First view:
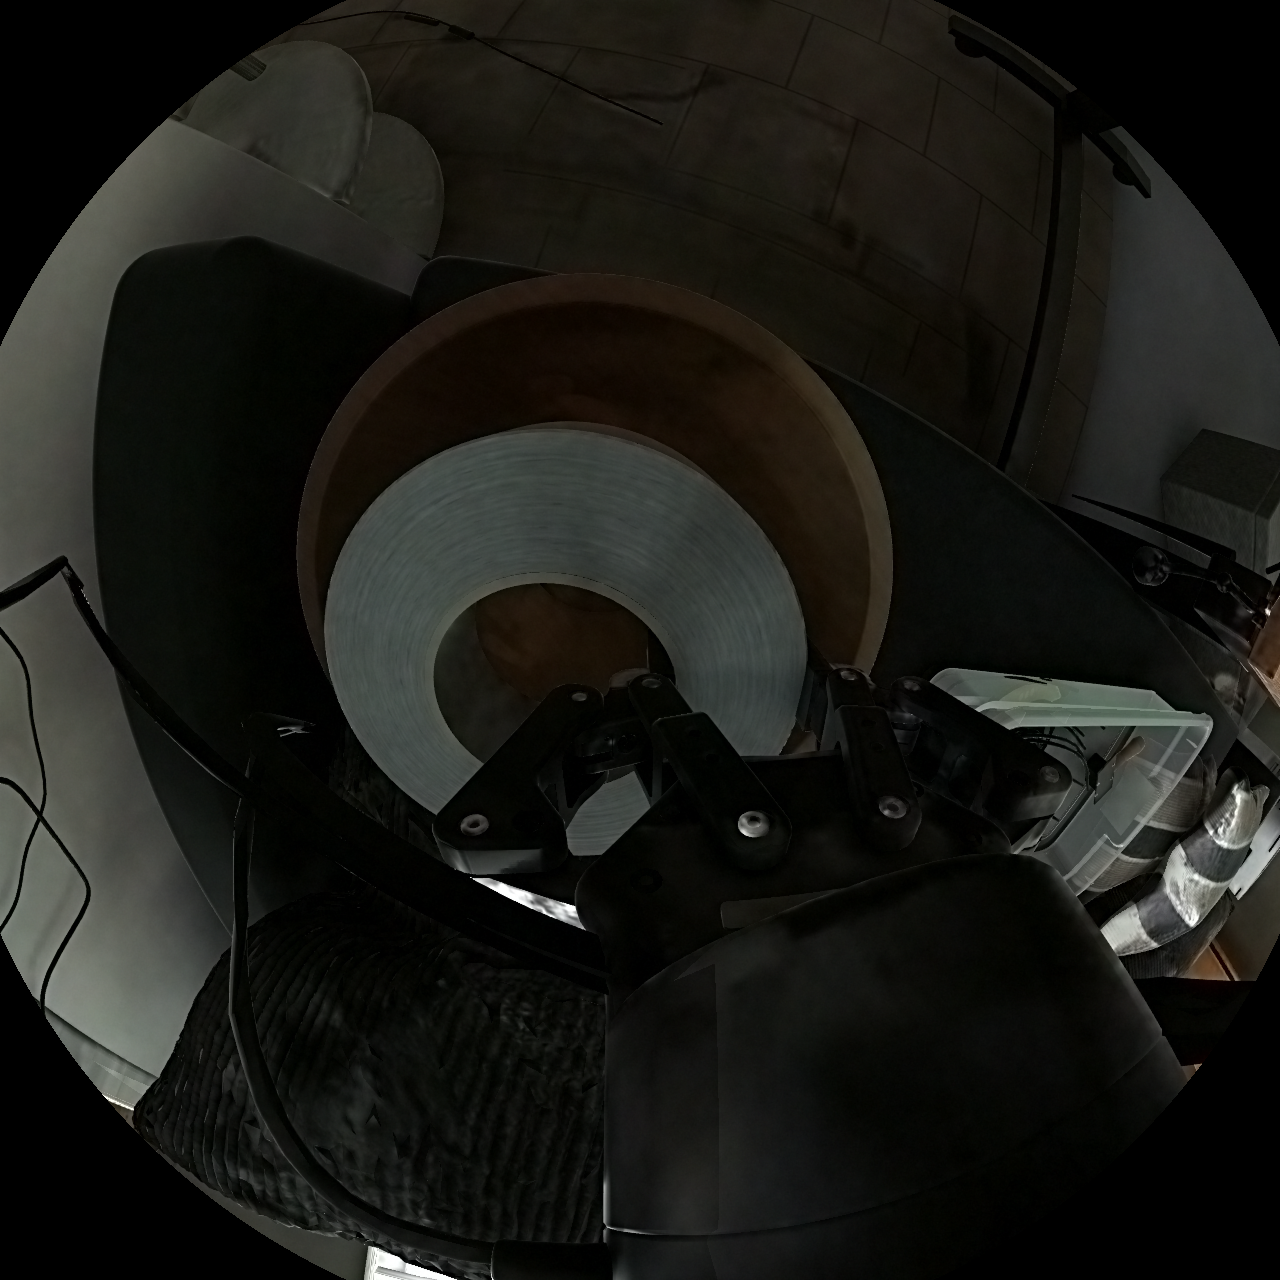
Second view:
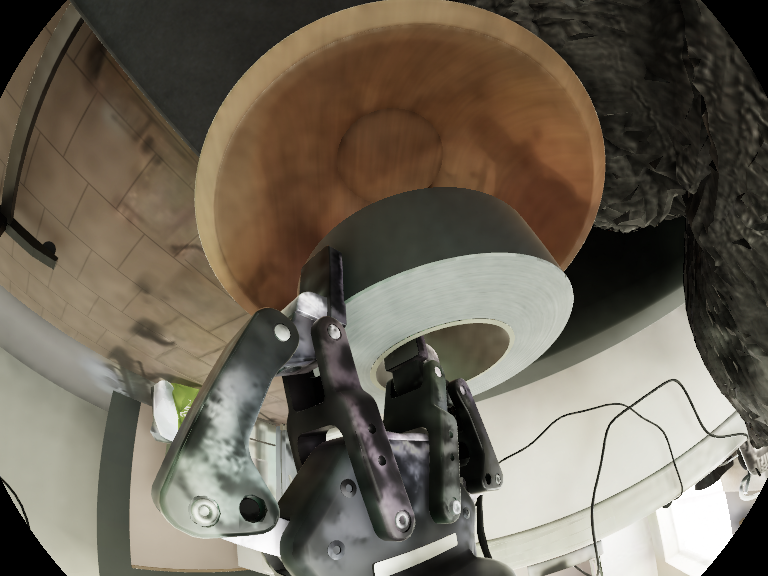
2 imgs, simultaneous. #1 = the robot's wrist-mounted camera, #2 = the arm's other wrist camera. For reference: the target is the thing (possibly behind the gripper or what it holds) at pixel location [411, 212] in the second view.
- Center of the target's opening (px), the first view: x=588, y=587
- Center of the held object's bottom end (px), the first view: x=569, y=628
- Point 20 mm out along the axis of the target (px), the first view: x=585, y=600
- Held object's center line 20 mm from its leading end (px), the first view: x=563, y=654
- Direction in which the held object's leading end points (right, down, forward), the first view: [-0.02, -0.47, 0.88]
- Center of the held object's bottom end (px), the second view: x=423, y=297
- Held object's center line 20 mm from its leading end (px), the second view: x=431, y=322
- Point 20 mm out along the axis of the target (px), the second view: x=417, y=226
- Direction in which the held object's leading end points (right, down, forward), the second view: [-0.16, -0.73, 0.66]
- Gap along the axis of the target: 0.0805 m
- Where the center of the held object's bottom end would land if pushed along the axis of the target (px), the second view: x=400, y=221
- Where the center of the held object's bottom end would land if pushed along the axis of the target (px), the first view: x=586, y=566
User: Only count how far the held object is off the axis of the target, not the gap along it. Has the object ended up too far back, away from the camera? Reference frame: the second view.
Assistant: Yes
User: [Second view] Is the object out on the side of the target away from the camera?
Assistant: Yes
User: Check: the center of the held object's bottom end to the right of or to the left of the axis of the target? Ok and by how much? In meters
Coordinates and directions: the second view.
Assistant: 0.0109 m left
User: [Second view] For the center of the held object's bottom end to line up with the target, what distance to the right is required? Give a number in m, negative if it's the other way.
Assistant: 0.0109
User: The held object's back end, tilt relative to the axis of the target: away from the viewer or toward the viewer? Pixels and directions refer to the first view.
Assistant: Away
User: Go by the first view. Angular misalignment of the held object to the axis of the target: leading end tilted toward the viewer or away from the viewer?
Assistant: Toward
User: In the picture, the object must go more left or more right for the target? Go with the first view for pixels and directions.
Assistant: More right
